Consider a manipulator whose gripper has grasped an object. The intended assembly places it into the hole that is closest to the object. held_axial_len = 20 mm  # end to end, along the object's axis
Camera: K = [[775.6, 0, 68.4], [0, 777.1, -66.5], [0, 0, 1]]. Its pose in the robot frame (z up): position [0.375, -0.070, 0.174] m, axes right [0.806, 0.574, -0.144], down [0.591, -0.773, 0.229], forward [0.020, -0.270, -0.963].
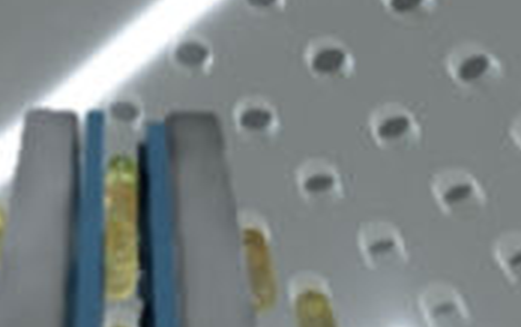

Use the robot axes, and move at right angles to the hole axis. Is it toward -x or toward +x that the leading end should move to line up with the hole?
+x

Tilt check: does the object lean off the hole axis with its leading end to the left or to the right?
Left

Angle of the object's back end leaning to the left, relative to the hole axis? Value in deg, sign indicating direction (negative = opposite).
-5

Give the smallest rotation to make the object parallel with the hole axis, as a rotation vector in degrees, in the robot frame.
[2, -4, 0]

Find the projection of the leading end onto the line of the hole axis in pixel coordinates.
[110, 193]

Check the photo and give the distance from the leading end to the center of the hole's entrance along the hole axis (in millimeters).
22.5 mm

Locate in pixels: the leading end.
[121, 166]

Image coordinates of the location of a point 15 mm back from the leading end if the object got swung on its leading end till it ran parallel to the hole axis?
[110, 232]

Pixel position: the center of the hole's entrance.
[122, 118]

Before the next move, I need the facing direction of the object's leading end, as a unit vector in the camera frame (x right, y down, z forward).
[0.06, -0.24, 0.97]

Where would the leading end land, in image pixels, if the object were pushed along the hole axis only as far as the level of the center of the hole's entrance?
[131, 95]

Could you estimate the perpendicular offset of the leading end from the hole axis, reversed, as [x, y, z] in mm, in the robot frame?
[1.4, -4.3, 0.0]

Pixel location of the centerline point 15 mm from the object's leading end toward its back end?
[121, 233]

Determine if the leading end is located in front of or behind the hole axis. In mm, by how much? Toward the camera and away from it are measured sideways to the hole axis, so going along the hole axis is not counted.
In front, 4.5 mm

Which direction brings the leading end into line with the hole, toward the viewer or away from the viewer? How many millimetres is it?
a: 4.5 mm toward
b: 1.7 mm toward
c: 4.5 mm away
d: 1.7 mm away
c

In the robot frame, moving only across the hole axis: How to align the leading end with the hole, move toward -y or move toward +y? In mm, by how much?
-y, 4.3 mm
